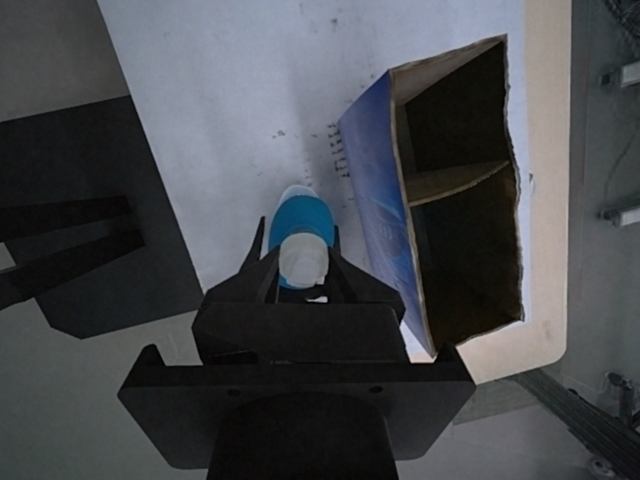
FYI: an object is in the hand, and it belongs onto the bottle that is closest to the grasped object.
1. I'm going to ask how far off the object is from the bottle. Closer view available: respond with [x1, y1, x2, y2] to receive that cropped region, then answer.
[240, 210, 340, 310]
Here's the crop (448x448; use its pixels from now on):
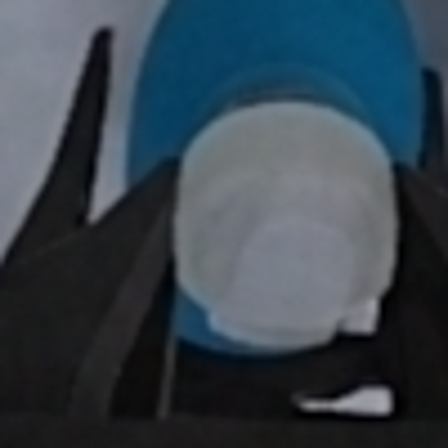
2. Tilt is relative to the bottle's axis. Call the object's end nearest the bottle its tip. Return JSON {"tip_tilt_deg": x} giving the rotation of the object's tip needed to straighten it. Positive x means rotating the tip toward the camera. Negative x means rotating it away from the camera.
{"tip_tilt_deg": -26}
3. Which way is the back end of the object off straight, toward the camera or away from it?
Away from the camera, by 26°.
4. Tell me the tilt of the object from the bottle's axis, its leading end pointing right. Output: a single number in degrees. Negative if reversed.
8
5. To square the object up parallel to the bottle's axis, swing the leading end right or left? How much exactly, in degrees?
Left, 8°
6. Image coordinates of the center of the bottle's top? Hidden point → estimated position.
(284, 175)
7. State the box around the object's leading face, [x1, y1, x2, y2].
[179, 103, 392, 260]
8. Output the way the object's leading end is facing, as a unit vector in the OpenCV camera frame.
[-0.04, -0.64, 0.77]
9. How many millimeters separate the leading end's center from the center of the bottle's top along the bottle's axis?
Can't tell exactly from this far: probably 0 to 13 mm. A closer look would help.
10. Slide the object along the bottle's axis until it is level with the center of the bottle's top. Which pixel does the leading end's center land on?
(284, 173)
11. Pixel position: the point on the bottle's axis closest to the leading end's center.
(287, 189)
